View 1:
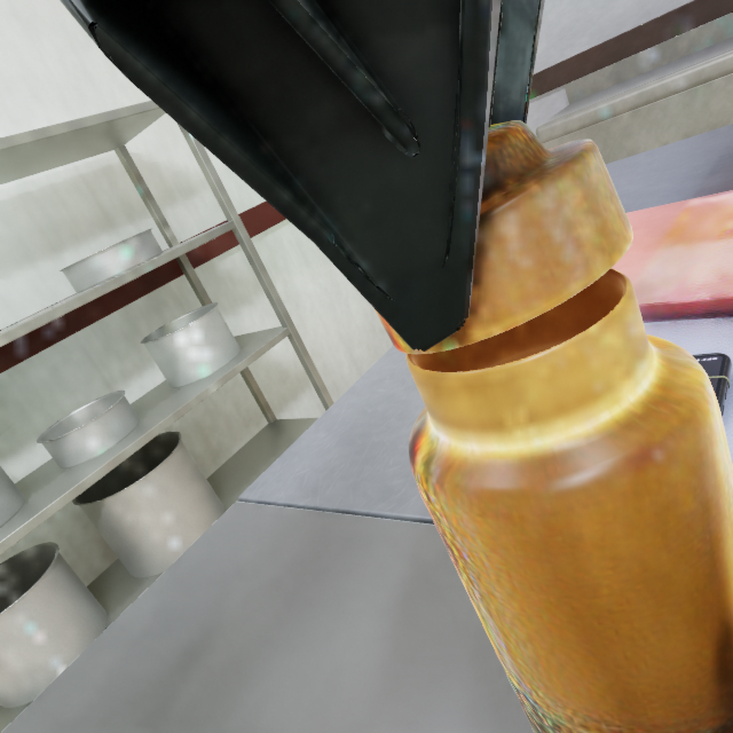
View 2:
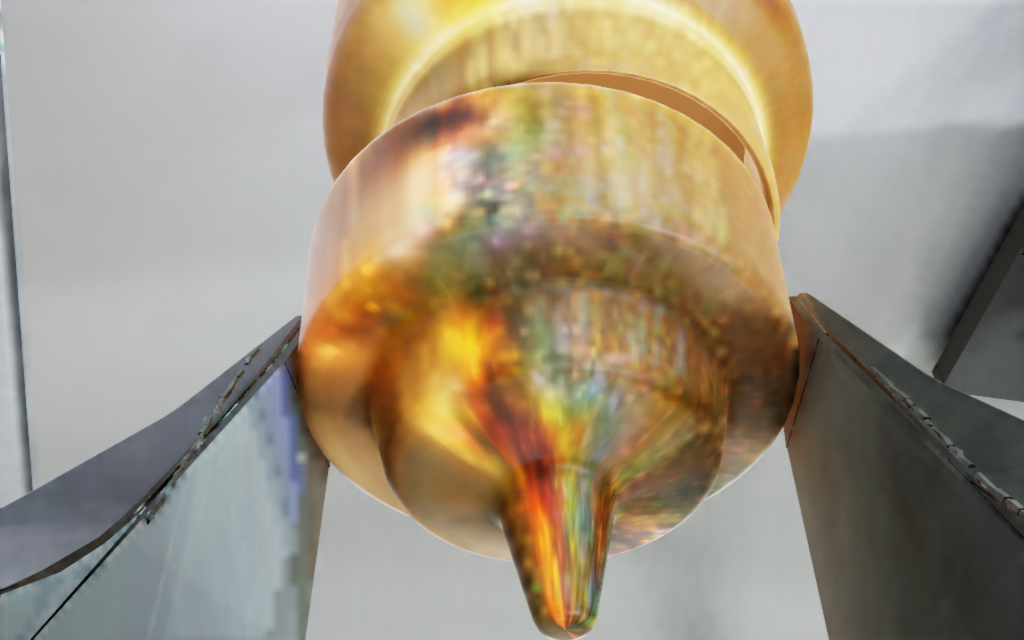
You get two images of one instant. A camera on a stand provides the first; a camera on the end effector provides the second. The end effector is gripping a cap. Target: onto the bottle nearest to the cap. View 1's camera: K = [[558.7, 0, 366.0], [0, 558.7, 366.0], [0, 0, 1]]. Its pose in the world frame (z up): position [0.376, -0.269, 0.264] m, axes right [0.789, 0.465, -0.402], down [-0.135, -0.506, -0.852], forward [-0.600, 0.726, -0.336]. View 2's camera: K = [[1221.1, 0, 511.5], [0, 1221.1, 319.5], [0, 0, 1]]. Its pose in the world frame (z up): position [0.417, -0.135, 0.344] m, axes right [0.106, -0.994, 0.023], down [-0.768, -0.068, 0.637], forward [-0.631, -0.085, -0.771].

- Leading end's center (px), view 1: (504, 288)
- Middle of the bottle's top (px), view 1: (509, 314)
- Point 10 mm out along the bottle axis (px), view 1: (495, 274)
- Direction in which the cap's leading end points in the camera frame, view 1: [0.48, 0.83, 0.27]
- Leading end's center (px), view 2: (542, 272)
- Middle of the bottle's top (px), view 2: (579, 244)
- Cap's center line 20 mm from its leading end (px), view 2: (547, 393)
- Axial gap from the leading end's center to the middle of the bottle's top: 4.8 mm
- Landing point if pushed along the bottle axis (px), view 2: (540, 249)
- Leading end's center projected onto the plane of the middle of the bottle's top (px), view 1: (510, 306)
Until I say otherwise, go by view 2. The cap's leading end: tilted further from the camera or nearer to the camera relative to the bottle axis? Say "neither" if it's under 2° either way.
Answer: Nearer
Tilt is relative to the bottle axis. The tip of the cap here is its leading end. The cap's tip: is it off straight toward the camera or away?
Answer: Toward, by 6°.
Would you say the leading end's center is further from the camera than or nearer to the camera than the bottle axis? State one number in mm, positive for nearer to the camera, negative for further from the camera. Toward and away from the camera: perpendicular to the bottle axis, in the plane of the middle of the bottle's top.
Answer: -0.1
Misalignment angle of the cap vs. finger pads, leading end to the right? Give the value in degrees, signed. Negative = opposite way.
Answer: -1
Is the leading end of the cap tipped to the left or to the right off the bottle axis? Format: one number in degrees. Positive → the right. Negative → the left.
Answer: +1
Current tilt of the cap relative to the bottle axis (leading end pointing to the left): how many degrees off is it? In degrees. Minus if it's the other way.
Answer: -1
